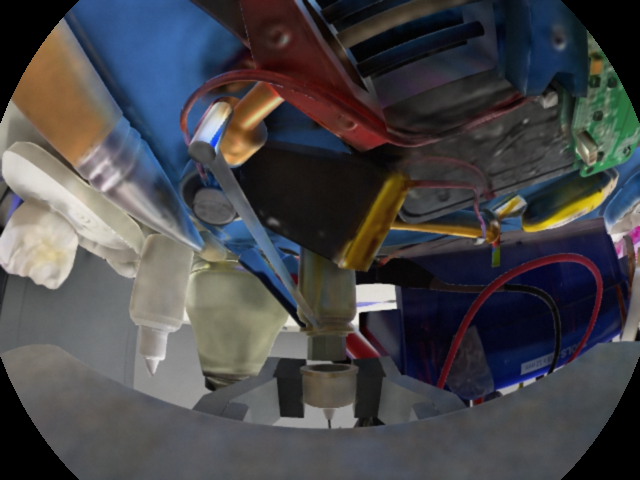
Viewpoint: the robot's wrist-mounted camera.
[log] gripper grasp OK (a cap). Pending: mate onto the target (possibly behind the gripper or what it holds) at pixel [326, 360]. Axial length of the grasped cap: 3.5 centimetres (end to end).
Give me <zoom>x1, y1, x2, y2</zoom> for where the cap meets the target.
<zoom>290, 350, 400, 460</zoom>
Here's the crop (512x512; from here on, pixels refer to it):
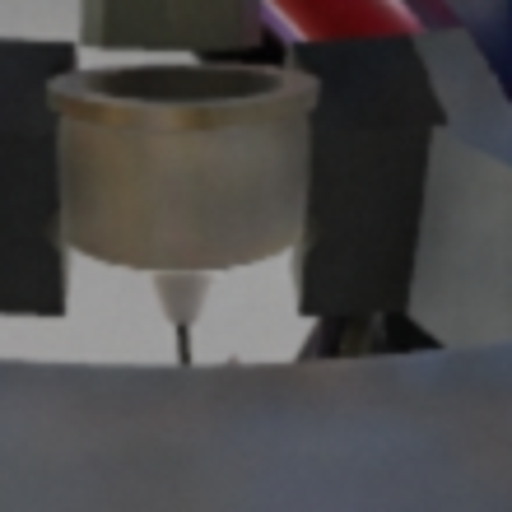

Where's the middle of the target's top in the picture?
(171, 47)

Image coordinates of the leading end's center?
(182, 82)

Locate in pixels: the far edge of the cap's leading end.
(181, 63)

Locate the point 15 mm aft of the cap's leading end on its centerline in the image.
(182, 269)

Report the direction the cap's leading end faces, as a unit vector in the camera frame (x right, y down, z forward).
[0.00, -0.93, 0.37]

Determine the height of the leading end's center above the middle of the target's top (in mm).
3 mm

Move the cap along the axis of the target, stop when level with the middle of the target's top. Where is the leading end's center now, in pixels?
(182, 49)

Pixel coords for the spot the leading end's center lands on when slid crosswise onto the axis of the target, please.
(171, 79)

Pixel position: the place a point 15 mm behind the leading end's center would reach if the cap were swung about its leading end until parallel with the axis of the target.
(181, 275)

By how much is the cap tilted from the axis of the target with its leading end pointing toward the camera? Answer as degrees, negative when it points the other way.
5

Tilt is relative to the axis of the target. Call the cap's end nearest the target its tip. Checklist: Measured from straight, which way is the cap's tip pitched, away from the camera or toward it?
The tip is pitched 5° toward the camera.
